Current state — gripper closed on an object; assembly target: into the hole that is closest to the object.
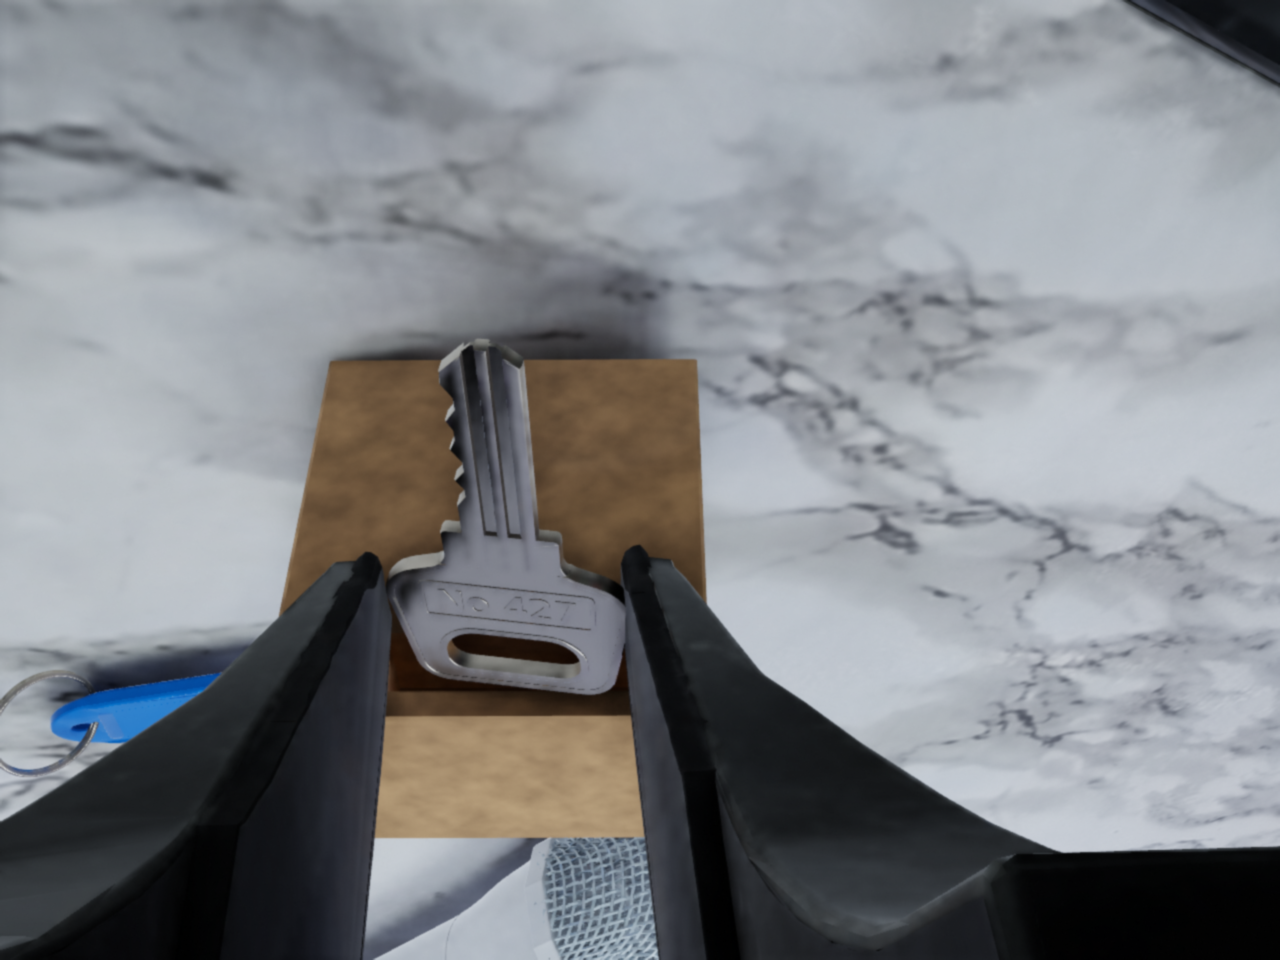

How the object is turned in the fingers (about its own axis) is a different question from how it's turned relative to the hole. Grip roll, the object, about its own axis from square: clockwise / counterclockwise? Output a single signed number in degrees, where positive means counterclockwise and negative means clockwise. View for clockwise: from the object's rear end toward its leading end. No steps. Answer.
-11

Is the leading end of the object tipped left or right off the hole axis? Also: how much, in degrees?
0°

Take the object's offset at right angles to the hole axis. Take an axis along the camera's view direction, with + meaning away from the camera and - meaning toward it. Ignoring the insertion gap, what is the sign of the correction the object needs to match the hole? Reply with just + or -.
+

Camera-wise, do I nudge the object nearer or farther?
farther

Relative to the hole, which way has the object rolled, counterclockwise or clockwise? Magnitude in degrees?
clockwise, 8°

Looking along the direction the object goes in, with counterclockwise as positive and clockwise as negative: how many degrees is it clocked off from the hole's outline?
-8°

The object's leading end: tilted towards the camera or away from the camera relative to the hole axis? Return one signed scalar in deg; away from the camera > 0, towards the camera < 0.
-1
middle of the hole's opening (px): x=513, y=661
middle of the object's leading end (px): x=519, y=680
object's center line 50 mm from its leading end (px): x=478, y=356
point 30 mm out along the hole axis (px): x=490, y=495
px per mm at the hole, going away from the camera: 7.3
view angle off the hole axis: 33°
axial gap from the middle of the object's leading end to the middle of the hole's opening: 1.9 mm
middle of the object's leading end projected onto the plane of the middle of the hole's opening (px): x=520, y=689
